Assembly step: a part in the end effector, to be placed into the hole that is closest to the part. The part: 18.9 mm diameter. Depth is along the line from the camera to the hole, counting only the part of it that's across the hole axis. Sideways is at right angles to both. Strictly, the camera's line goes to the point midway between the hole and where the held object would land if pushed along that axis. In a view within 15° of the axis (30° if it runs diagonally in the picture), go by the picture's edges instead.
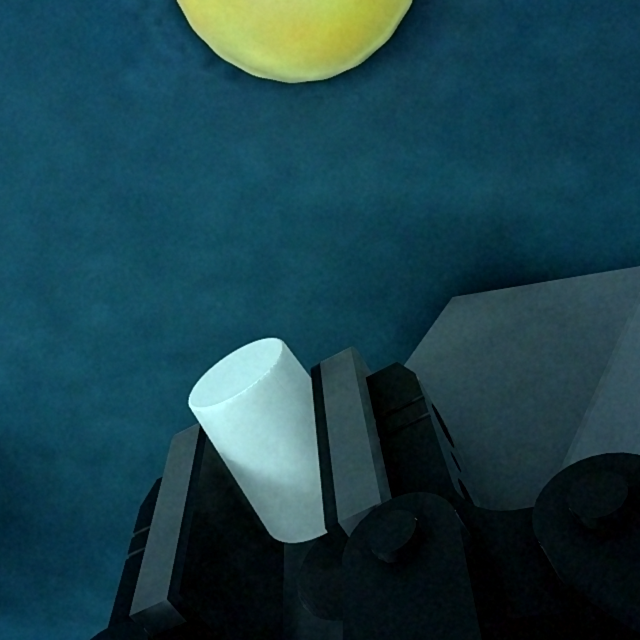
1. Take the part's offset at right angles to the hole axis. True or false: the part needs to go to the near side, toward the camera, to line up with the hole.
True
